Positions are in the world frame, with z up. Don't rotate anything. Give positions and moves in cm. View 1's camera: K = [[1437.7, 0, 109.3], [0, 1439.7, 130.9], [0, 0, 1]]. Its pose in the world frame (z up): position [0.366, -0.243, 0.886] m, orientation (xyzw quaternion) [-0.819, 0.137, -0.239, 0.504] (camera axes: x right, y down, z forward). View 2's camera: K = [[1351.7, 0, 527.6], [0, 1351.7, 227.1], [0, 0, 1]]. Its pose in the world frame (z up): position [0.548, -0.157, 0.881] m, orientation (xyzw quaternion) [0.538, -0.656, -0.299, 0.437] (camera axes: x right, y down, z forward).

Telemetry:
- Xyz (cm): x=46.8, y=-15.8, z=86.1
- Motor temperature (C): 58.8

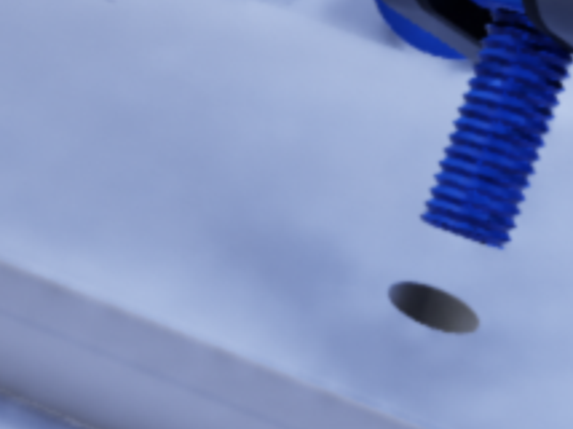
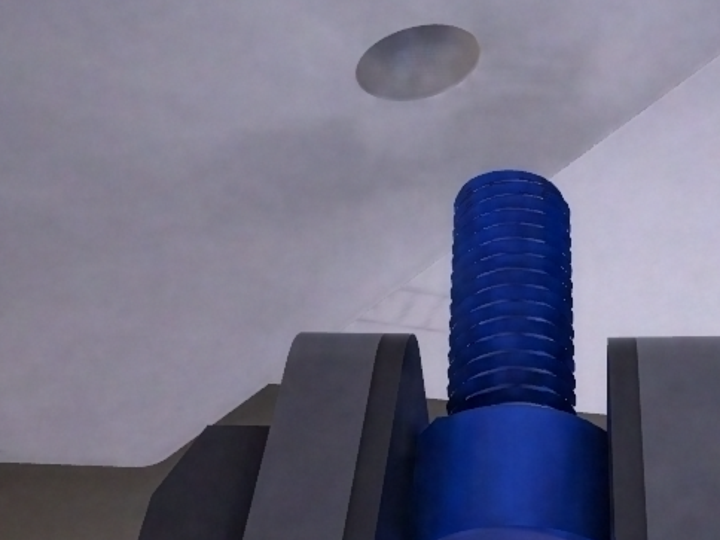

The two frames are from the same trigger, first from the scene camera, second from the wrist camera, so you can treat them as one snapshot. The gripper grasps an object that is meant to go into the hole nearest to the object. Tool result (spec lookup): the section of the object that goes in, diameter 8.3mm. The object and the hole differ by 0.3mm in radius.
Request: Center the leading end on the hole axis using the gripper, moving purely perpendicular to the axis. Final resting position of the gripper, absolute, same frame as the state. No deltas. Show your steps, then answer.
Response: Now at x=46.8, y=-15.8, z=86.1
Move by x=0.5, y=0.4, z=0.0
x: 46.8 + 0.5 = 47.3
y: -15.8 + 0.4 = -15.4
z: 86.1 + 0.0 = 86.1
Answer: x=47.3, y=-15.4, z=86.1
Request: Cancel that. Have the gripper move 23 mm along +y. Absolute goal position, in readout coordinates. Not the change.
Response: x=46.8, y=-13.5, z=86.1
